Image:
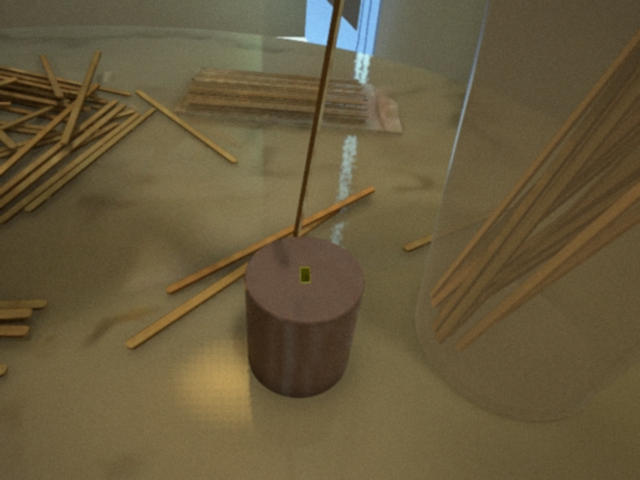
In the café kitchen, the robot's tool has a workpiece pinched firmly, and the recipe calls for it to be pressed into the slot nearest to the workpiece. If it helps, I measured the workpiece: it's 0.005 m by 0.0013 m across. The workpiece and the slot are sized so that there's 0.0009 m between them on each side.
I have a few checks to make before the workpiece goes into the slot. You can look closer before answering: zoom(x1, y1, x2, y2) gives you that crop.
zoom(240, 180, 390, 330)
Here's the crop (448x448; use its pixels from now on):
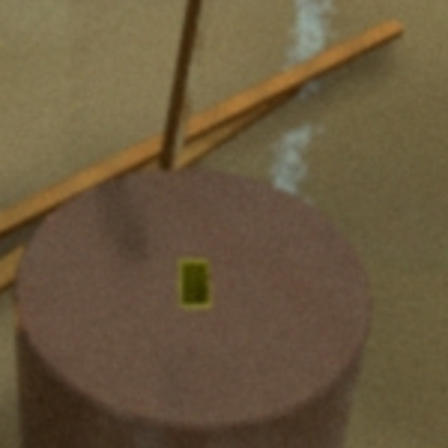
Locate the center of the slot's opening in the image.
(194, 282)
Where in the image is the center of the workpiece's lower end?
(169, 165)
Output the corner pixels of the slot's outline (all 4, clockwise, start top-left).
(180, 261), (207, 261), (209, 305), (181, 304)
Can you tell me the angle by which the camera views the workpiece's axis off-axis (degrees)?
50
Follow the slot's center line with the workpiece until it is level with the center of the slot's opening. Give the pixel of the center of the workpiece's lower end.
(161, 281)
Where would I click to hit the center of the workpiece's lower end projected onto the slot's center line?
(204, 167)
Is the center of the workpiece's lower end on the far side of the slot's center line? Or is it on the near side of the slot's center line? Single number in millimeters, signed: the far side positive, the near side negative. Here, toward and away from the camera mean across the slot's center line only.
-0.1
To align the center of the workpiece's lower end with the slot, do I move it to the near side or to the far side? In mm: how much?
0.1 mm to the far side
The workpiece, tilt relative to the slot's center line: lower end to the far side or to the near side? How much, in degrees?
1° to the near side
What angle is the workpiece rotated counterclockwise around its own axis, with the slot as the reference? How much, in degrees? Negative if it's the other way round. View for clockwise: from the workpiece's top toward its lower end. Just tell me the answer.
-18
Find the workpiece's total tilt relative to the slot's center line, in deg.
5
